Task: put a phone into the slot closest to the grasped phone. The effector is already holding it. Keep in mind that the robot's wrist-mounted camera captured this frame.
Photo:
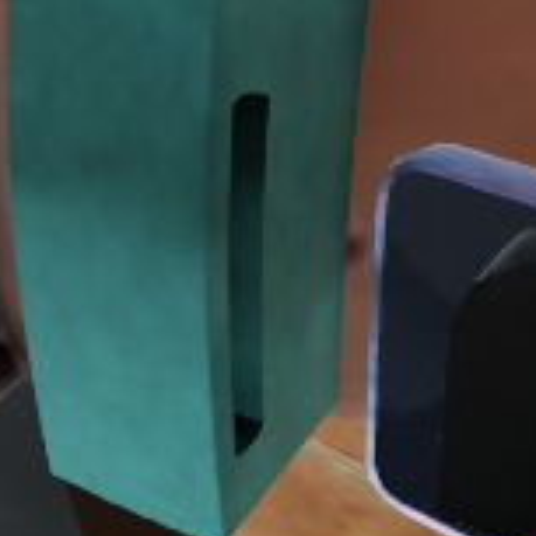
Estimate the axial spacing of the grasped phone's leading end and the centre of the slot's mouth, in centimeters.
2.92 cm
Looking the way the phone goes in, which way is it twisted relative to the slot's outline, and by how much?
Counterclockwise, 2°
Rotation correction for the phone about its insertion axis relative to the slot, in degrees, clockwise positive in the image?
+2
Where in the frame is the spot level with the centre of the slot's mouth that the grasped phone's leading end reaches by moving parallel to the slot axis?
(251, 293)
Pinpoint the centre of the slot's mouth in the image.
(246, 287)
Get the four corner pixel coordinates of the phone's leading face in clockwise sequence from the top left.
(374, 169), (413, 155), (394, 450), (362, 477)
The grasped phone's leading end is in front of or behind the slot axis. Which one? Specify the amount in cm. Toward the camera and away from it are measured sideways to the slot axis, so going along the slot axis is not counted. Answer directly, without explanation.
Behind, 0.29 cm
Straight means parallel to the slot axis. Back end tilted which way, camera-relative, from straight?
Toward the camera.
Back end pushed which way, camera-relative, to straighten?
Away from the camera.
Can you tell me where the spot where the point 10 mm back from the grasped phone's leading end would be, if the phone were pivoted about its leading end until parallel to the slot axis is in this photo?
(433, 341)
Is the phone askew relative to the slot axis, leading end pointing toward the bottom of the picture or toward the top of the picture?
Up
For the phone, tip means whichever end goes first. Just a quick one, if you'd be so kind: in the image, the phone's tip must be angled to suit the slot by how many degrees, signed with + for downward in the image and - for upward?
+8°
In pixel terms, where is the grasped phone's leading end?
(383, 329)
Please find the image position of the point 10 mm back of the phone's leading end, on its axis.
(426, 348)
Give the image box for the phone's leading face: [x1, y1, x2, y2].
[362, 155, 413, 477]
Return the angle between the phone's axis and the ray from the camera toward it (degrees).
60°
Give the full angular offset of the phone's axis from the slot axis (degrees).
16°
